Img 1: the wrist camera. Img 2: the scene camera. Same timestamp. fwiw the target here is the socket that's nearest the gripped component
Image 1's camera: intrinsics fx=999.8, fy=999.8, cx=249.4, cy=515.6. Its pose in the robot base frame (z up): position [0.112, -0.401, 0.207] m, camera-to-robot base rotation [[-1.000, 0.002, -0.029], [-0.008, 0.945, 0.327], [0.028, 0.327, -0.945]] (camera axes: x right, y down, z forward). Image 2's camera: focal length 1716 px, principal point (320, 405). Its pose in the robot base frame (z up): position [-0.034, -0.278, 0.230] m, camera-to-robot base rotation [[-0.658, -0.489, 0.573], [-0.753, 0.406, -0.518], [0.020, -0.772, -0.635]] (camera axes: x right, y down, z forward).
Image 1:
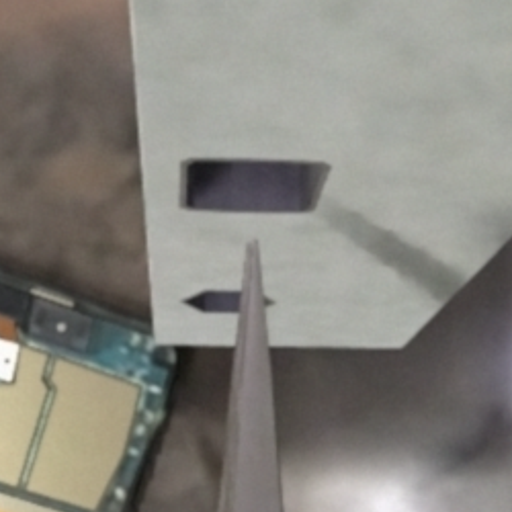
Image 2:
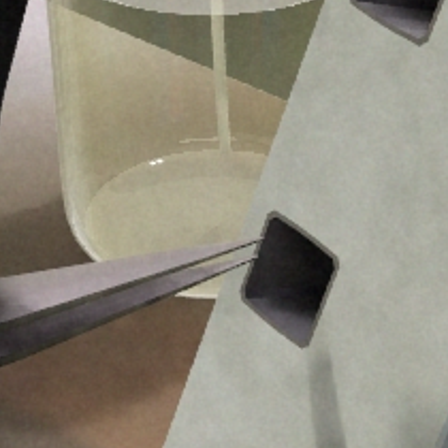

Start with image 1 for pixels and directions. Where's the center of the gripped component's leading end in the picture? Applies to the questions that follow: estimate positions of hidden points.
(252, 240)
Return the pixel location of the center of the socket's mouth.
(251, 187)
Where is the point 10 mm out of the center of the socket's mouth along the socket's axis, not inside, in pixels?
(251, 282)
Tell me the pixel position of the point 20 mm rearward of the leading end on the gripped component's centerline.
(251, 443)
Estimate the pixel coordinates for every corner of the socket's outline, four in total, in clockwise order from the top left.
(187, 159), (325, 163), (307, 212), (185, 209)
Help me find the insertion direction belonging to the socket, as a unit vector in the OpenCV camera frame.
[0.00, -1.00, 0.06]
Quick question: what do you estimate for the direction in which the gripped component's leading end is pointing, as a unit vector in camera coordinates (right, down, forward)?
[0.00, -0.99, -0.17]
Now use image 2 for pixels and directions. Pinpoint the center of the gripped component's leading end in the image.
(259, 247)
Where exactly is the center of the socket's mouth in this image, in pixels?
(288, 279)
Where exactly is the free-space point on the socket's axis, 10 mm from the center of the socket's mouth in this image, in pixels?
(234, 281)
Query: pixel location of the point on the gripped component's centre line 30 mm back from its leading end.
(67, 302)
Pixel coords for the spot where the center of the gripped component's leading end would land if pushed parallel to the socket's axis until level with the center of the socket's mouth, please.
(298, 246)
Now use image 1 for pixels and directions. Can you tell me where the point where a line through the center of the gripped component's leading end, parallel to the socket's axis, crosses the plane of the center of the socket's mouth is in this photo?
(252, 169)
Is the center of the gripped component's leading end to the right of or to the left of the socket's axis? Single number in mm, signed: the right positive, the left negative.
0.1
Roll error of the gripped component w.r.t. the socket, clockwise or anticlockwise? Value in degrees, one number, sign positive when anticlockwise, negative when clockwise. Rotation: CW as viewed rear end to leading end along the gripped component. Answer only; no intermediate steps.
-8
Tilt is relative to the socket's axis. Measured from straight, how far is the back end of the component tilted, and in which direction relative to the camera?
13°, away from the camera
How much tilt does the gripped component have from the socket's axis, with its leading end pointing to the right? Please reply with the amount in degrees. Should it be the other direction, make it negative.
0
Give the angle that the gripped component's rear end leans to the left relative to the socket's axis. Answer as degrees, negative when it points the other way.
0
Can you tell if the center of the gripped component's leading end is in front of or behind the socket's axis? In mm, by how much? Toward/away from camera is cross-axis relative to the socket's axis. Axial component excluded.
in front, 4.7 mm
